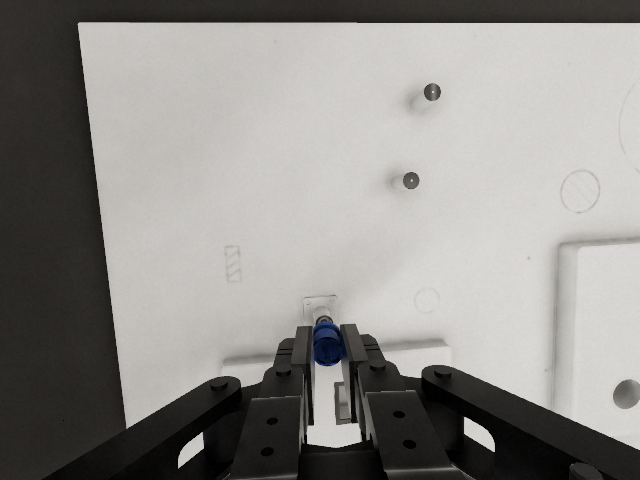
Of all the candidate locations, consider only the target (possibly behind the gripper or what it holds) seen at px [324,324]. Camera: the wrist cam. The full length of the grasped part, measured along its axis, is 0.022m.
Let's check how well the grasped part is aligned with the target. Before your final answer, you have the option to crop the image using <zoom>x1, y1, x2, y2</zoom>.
<zoom>280, 290, 380, 390</zoom>
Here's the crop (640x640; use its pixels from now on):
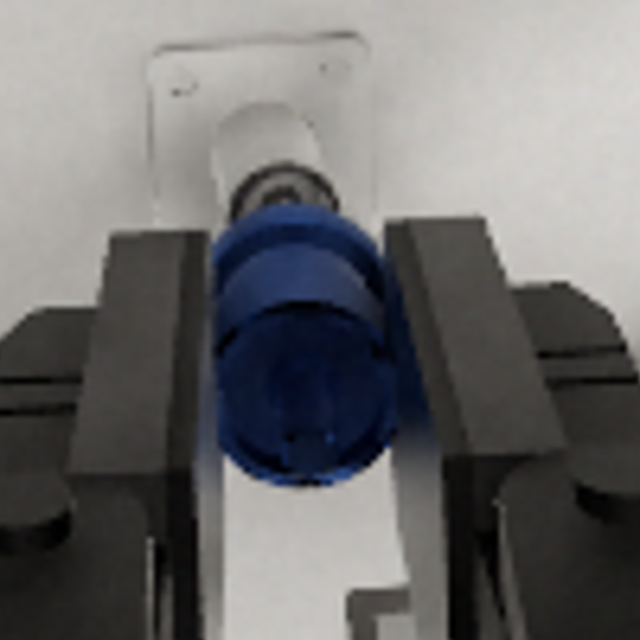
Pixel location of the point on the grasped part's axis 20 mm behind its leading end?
(304, 436)
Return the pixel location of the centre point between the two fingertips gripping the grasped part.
(306, 406)
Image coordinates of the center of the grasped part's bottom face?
(293, 294)
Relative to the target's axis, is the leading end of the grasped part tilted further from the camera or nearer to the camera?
nearer
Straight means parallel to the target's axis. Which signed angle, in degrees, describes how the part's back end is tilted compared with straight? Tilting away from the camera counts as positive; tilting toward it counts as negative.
+2.1°
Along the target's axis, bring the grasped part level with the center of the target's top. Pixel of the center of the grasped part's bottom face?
(291, 285)
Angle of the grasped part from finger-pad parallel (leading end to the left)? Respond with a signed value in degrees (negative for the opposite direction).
0.0
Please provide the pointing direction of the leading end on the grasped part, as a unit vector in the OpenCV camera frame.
[-0.02, -0.17, 0.98]
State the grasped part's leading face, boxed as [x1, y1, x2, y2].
[193, 199, 393, 387]
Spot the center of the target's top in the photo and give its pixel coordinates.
(285, 220)
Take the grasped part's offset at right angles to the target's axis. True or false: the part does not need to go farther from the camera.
True
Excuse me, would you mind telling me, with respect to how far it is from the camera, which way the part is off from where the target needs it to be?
Too far from the camera
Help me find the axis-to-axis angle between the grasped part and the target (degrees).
5.8°
